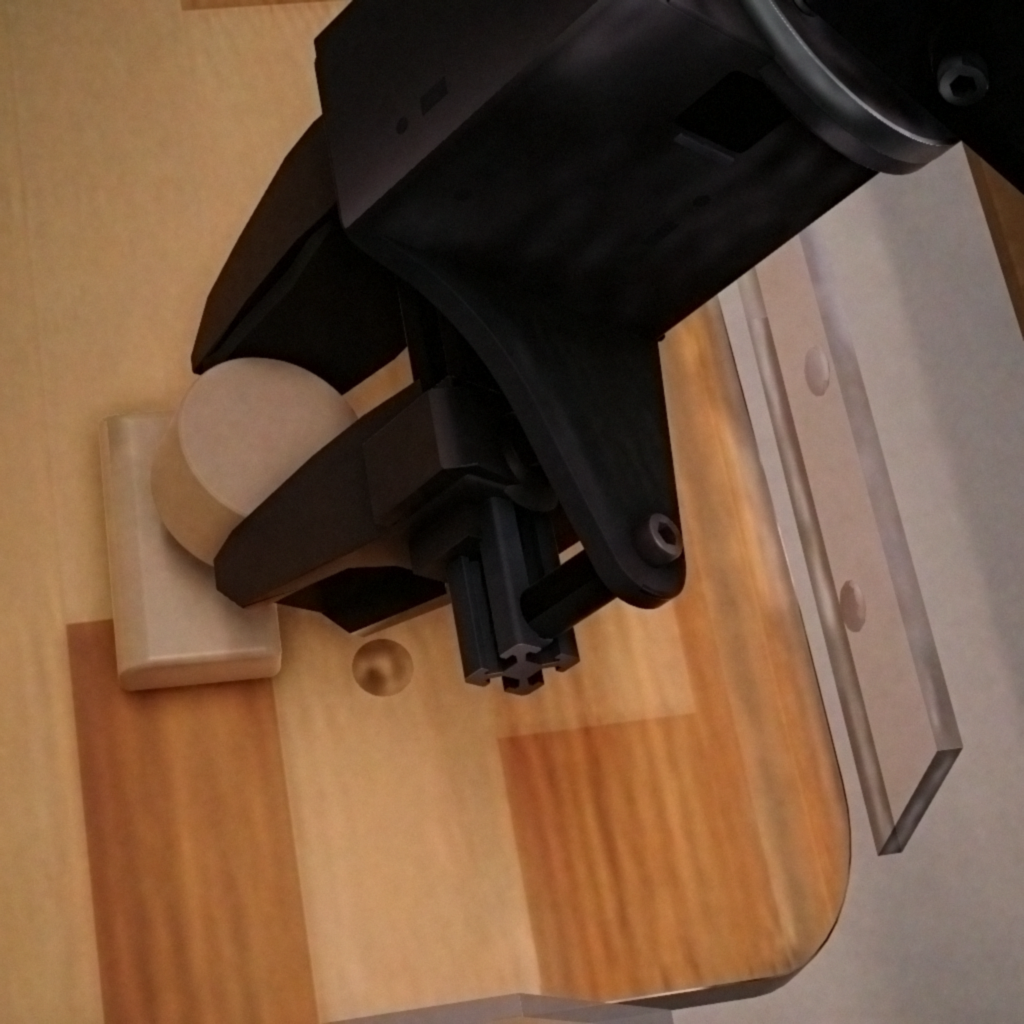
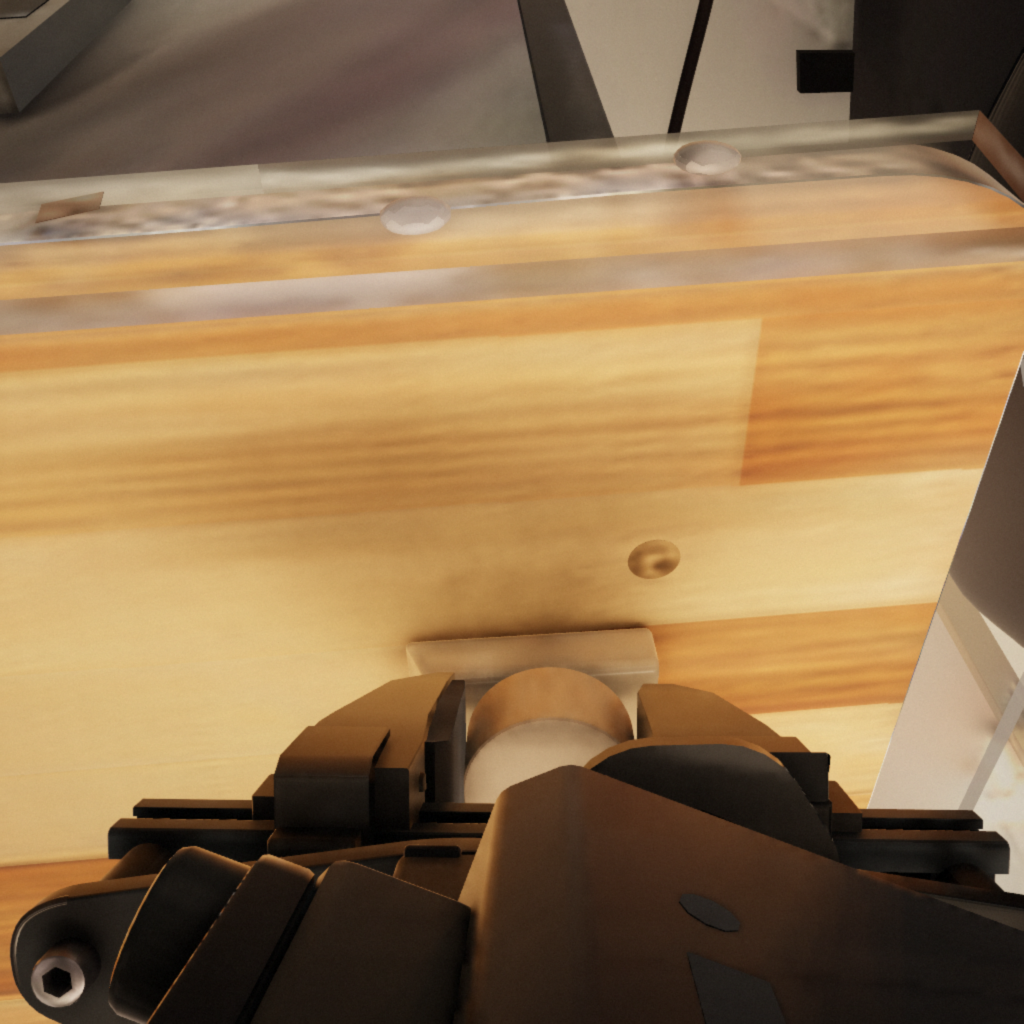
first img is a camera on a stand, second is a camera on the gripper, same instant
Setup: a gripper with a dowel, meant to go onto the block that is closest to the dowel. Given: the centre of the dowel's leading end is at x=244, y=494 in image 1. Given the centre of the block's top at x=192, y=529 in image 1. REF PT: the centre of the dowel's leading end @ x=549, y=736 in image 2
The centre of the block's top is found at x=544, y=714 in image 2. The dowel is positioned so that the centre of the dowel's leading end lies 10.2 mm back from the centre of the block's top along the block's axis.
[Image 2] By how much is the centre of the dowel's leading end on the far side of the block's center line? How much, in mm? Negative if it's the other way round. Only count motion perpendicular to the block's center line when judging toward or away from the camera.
-7.3
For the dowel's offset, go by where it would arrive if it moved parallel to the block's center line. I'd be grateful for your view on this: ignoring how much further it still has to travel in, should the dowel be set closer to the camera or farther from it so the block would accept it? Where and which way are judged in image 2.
farther
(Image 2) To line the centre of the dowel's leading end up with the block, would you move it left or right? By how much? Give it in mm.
left, 0.6 mm
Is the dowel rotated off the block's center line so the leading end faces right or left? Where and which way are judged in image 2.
right
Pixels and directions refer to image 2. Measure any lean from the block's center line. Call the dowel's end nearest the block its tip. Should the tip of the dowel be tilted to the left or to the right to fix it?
The tip should be tilted to the left.
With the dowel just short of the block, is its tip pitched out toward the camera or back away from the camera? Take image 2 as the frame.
Back away from the camera
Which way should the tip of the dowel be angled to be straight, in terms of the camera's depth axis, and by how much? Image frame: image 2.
Toward the camera, 17.9°
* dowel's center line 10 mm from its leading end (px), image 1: x=266, y=456
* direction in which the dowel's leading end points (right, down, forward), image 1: [-0.40, 0.50, 0.77]
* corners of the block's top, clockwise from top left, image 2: x=425, y=683, x=661, y=668, x=652, y=743, x=434, y=758
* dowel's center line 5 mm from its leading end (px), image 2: x=550, y=755
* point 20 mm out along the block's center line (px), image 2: x=555, y=814
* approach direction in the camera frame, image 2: [-0.07, -0.64, 0.77]
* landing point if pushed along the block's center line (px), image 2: x=544, y=688
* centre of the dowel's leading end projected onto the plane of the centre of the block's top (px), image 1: x=243, y=524
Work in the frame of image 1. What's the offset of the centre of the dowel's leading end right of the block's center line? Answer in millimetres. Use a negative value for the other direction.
7.3
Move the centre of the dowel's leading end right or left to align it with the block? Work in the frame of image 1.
left
